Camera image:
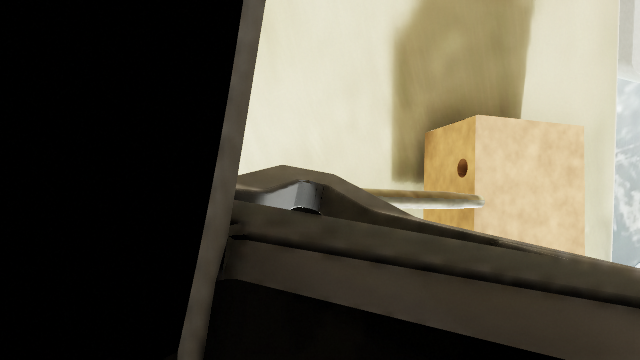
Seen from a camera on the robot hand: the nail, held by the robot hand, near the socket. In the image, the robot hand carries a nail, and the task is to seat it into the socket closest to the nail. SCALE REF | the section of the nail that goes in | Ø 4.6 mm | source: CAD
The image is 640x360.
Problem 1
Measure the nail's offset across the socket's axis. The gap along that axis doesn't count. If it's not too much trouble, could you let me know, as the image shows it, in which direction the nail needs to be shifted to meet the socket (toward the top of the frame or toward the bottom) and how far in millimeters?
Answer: Toward the top of the frame, 9 mm
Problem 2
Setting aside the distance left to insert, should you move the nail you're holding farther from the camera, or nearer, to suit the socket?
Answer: Farther
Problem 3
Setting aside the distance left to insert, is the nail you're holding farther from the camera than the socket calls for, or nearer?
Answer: Nearer
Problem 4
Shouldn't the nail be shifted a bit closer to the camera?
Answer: No
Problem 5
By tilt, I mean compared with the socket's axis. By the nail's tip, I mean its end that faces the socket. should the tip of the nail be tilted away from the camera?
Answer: no
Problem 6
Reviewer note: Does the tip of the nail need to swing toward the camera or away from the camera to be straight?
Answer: The tip needs to swing 10° toward the camera.
